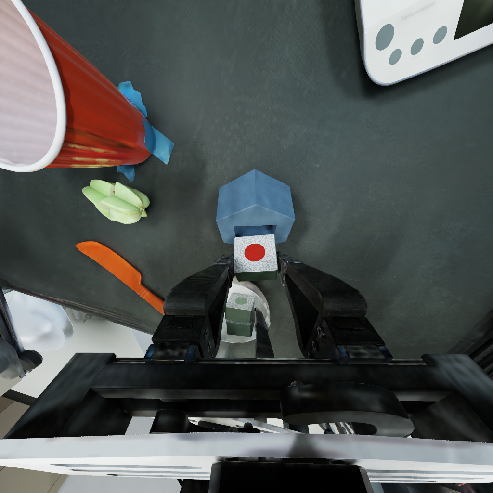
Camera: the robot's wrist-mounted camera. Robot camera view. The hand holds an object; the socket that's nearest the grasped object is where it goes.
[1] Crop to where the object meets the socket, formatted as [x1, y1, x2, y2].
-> [200, 210, 300, 310]
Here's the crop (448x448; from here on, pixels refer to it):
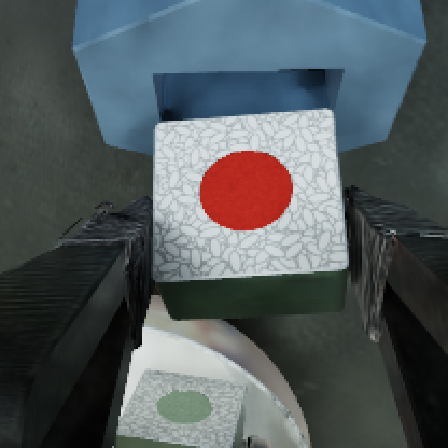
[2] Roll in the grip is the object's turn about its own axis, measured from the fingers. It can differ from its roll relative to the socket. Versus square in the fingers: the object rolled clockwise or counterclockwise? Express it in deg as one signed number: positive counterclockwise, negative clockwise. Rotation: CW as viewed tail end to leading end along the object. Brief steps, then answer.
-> Across its leading end, its midline runs from (163, 149) to (332, 138)
Square in the fingers, that would run from (162, 143) to (331, 143)
So it's rolled about 6° counterclockwise
Answer: 6
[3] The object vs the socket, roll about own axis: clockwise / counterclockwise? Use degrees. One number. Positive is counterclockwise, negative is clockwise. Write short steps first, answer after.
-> Across its leading end, its midline runs from (163, 149) to (332, 138)
Matched to the socket, that would run from (162, 144) to (331, 142)
So it's rolled about 5° counterclockwise
Answer: 5
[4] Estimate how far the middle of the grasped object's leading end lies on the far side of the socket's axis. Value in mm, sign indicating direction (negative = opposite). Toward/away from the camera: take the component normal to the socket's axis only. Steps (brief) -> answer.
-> Leading end at (246, 143), socket at (246, 100)
Gap along the axis ≈ 8.0 mm
Pushed straight in, it lands at (245, 112)
Its miss has a component of 12.0 px away from the camera
Scale that way ≈ 2.31 px/mm
Offset = 12.0 / 2.31 = 5.2 mm
Answer: 5.2
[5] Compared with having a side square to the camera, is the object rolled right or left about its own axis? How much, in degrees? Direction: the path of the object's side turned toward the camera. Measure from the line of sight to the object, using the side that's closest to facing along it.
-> left, 3 deg
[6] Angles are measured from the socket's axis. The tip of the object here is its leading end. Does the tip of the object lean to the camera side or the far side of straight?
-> It leans to the far side, by 7°.
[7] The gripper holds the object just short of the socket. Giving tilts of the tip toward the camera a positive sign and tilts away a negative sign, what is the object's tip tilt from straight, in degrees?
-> -7°
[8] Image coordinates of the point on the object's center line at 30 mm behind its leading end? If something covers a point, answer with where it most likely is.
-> (250, 266)
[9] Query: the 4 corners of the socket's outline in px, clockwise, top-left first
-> (151, 71), (344, 68), (330, 126), (161, 128)
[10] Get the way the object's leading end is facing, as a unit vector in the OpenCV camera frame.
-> [0.01, -0.83, 0.56]
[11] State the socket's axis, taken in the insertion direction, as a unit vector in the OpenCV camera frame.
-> [0.00, -0.89, 0.45]
